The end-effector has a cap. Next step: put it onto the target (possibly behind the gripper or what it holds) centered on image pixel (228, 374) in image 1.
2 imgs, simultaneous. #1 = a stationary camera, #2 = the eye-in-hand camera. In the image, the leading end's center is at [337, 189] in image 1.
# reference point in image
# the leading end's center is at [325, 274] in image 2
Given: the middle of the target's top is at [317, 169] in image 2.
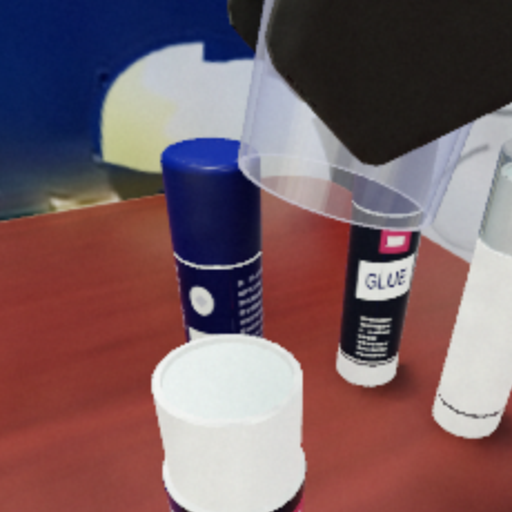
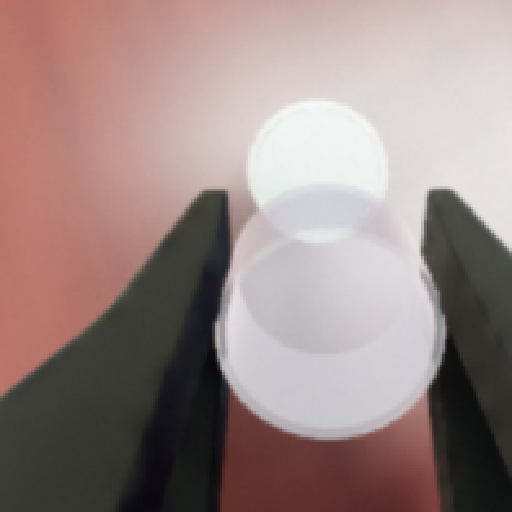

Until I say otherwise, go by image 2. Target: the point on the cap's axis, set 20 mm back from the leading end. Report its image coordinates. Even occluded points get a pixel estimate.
[329, 324]

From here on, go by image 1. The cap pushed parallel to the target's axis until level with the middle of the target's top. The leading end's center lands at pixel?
[324, 357]

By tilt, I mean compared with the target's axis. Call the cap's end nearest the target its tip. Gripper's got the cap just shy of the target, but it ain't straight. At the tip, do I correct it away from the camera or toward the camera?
Away

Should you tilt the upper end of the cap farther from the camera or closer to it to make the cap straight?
closer

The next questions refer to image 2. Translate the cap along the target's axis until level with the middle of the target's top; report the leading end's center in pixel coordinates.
[327, 265]

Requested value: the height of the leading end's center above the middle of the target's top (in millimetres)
25.3 mm

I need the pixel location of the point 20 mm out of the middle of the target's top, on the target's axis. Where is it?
[314, 162]

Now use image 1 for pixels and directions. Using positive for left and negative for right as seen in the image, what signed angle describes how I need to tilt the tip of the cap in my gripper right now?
-13°

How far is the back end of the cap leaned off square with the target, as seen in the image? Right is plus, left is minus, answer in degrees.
13°

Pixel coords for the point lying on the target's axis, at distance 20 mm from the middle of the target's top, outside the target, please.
[217, 244]

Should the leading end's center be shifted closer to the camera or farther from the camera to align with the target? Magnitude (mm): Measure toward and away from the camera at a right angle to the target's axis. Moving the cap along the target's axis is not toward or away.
Closer, 4.5 mm

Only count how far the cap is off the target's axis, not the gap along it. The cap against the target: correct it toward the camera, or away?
toward the camera

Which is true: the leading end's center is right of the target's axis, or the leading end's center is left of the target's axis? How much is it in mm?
Right, 14.8 mm

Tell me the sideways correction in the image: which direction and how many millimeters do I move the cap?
Left, 14.8 mm
